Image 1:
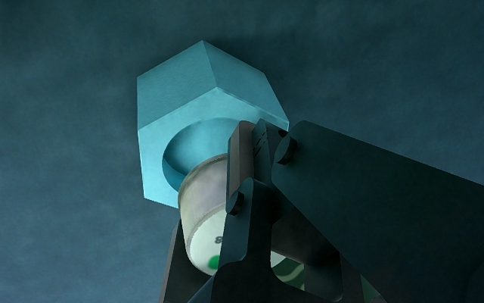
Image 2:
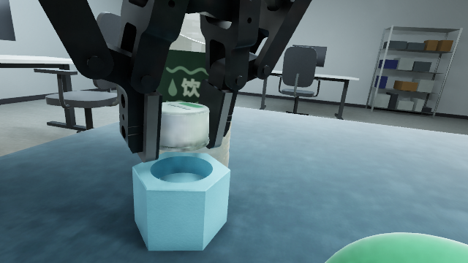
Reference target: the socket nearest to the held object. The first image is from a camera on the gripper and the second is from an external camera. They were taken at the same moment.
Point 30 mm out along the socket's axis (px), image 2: [183, 118]
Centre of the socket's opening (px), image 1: [215, 161]
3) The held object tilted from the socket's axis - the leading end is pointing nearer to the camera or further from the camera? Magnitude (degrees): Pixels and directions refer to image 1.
0°
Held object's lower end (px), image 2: [179, 141]
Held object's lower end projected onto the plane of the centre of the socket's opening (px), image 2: [179, 166]
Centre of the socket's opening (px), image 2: [182, 167]
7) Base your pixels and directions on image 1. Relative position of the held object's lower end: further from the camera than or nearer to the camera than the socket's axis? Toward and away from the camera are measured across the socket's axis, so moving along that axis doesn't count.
Further
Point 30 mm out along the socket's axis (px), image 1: [230, 227]
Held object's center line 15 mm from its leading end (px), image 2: [179, 115]
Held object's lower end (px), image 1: [231, 194]
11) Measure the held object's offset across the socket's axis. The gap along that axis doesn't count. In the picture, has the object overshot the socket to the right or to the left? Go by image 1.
It has overshot to the right.
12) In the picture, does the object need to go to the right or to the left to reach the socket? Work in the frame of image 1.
It needs to go to the left.
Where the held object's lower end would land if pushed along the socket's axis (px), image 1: [223, 163]
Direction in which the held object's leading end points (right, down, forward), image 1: [-0.20, -0.59, 0.78]
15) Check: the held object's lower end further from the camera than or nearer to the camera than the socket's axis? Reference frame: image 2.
Further
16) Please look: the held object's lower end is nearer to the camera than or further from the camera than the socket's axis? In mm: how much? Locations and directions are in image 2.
2.5 mm further
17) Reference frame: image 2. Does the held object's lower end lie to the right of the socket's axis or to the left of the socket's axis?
Left
